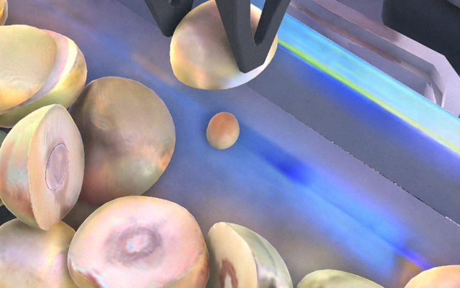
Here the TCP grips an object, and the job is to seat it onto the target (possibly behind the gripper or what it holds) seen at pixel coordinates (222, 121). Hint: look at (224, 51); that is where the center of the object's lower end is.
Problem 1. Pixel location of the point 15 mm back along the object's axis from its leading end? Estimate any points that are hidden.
(217, 29)

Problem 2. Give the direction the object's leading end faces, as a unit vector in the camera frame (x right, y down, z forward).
[0.24, 0.65, 0.72]

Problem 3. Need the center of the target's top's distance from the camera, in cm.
63.7 cm

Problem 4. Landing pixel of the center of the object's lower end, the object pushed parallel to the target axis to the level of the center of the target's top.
(225, 114)

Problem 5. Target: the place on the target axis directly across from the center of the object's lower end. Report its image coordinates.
(221, 58)

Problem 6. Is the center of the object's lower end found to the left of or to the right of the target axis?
right

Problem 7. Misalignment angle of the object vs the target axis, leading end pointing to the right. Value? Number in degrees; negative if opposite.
14

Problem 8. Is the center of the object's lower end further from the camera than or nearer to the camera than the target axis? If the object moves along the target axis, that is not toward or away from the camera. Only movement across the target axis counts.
further

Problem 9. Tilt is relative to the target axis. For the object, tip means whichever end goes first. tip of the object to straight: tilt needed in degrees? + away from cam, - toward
+6°

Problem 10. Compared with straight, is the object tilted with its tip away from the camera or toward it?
It's tilted with its tip toward the camera.

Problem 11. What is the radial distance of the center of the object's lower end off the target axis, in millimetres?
5.1
